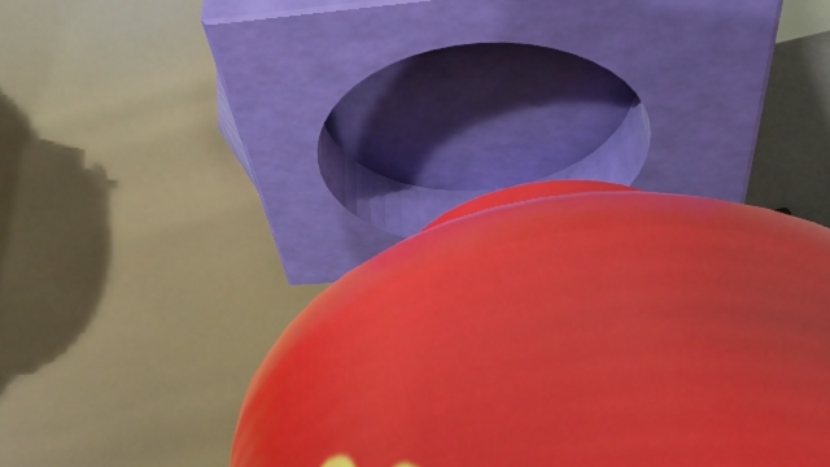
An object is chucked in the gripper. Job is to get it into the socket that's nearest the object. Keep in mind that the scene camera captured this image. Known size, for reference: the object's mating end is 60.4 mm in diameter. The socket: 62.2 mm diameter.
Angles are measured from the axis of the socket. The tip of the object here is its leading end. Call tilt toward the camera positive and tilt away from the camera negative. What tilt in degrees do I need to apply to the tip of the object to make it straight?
+9°

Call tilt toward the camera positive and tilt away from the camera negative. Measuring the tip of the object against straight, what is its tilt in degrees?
-9°

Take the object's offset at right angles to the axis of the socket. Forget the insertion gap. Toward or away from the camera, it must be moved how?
Toward the camera

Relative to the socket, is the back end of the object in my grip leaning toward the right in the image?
Yes

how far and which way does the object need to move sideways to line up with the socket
9.0 mm left

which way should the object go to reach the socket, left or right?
left

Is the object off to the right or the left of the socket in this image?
The right
